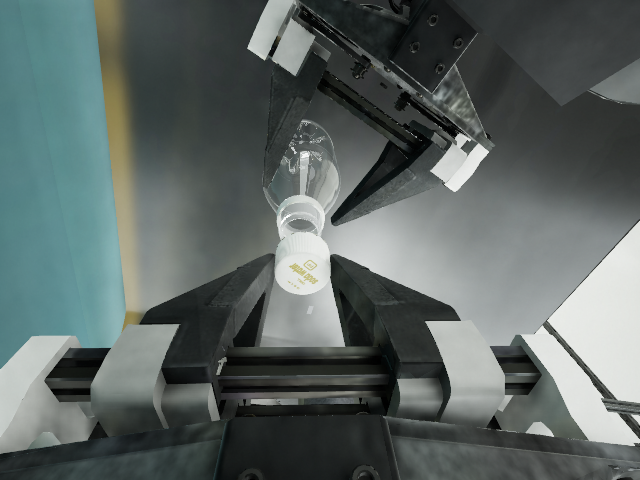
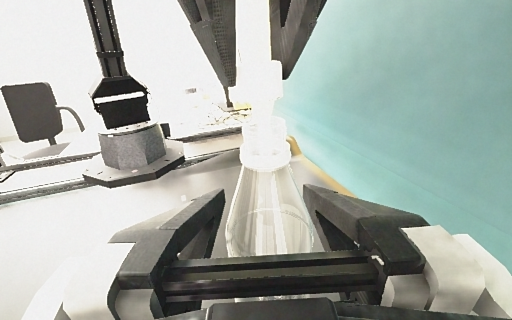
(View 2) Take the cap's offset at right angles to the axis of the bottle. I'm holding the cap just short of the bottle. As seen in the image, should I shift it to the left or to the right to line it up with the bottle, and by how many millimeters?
To the right, 3.7 mm
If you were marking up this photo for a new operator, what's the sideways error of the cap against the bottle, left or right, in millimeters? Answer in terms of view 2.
Left, 3.7 mm
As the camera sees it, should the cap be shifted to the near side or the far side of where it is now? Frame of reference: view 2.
the near side
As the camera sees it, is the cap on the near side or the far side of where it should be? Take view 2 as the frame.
the far side
